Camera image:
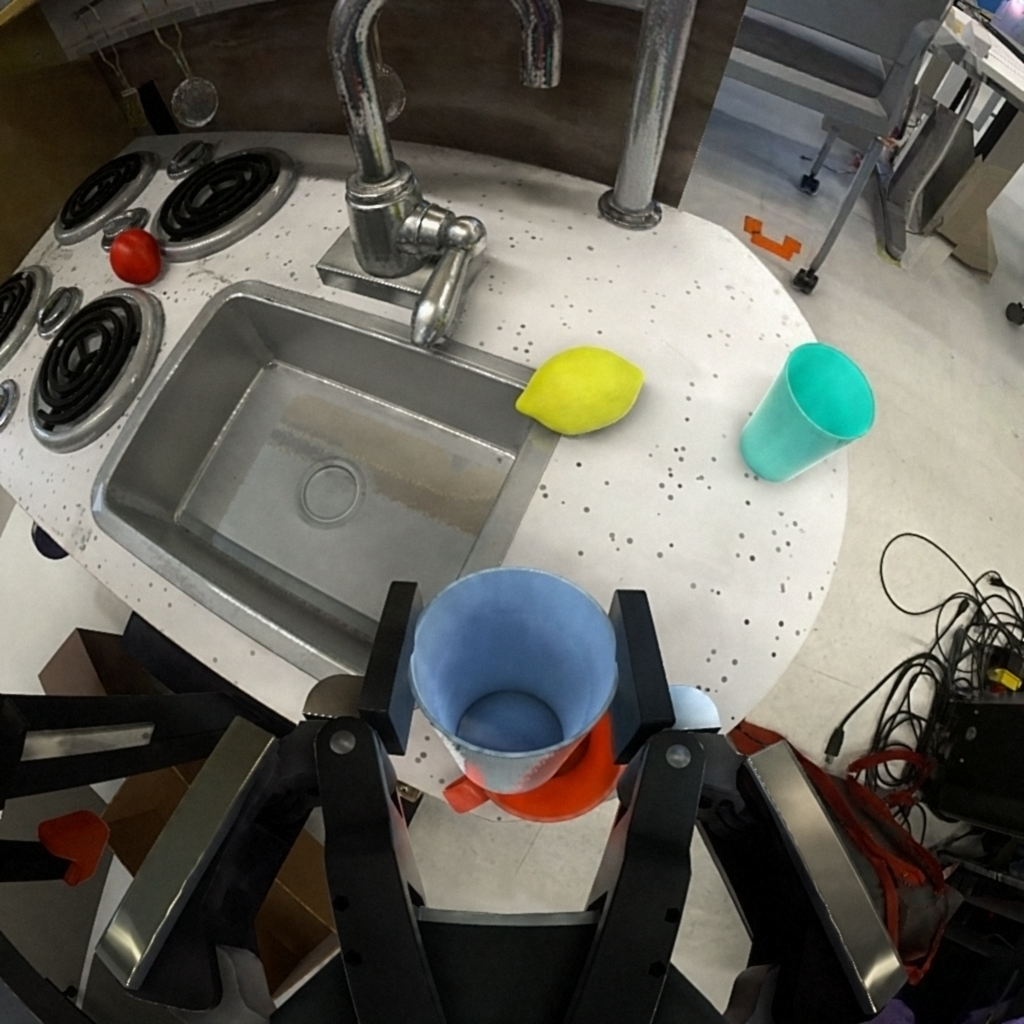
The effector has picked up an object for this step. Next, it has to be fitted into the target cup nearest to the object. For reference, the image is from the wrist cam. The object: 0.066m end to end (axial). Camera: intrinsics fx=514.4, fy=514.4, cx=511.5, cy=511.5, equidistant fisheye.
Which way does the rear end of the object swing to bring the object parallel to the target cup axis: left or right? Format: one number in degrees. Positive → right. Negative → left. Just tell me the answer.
-2

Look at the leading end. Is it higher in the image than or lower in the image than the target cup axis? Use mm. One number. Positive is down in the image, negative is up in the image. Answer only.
-5.3

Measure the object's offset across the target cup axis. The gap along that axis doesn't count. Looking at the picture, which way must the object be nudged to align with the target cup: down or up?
Down

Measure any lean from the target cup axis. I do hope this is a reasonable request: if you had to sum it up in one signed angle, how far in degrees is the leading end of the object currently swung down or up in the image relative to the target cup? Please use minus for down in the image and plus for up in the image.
-26°

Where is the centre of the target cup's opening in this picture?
[549, 748]

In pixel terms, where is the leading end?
[509, 740]

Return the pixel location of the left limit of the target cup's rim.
[474, 748]

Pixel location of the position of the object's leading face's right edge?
[566, 740]

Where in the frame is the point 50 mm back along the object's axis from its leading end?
[512, 680]

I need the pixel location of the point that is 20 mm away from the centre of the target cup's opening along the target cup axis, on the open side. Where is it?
[553, 758]

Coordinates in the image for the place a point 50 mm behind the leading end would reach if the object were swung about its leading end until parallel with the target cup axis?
[506, 770]

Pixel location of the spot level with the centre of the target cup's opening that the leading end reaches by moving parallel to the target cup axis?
[509, 734]

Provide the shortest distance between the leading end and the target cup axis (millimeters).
15.3 mm
